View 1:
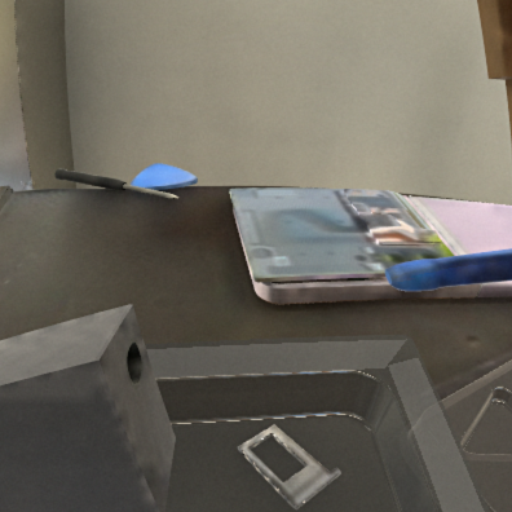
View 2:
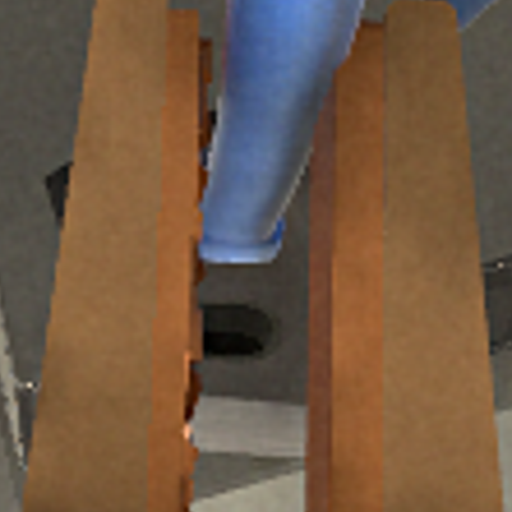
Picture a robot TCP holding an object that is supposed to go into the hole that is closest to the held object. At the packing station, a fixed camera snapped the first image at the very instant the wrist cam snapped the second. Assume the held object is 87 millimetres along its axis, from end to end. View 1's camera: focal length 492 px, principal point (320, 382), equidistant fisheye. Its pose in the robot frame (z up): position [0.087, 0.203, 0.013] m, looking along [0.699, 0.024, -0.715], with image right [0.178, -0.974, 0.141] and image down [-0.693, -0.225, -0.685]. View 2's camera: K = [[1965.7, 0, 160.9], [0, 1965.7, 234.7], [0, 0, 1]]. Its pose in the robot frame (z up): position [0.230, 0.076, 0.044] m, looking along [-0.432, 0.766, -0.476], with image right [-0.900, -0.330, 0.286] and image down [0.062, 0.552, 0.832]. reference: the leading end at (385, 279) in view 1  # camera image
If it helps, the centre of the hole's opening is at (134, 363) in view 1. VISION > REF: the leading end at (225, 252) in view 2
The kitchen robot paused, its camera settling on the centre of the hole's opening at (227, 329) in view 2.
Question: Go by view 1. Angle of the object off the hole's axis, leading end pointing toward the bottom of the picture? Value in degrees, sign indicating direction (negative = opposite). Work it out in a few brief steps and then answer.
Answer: Leading end at (385, 279)
20 mm back along its center line: (494, 264)
If it were straight, that would be at (493, 261)
The difference has a component of 2.7 px toward the bottom of the picture
At about 5.71 px/mm, that's 2.7 / 5.71 = 0.5 mm
Its rear end leans asin(0.5 / 20) = 1° that way, so its leading end points toward the top of the picture
So: -1

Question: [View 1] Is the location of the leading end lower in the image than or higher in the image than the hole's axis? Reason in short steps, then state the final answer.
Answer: Leading end at (385, 279), hole at (134, 363)
Gap along the axis ≈ 42.6 mm
Pushed straight in, it lands at (129, 334)
Its miss has a component of 29.1 px toward the top of the picture
Scale that way ≈ 6.17 px/mm
Offset = 29.1 / 6.17 = 4.7 mm
So: higher

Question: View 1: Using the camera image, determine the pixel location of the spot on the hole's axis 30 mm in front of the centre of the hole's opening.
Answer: (316, 322)

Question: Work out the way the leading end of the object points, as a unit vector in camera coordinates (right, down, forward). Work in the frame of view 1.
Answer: [-0.98, 0.19, -0.08]

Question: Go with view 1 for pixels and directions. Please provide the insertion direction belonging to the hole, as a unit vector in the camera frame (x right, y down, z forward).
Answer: [-0.97, 0.21, -0.08]

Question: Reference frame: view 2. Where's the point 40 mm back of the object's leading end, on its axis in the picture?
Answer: (270, 62)

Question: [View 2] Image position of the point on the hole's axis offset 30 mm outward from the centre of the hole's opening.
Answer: (245, 247)

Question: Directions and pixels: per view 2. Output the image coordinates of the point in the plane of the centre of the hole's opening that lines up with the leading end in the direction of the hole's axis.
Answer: (204, 368)
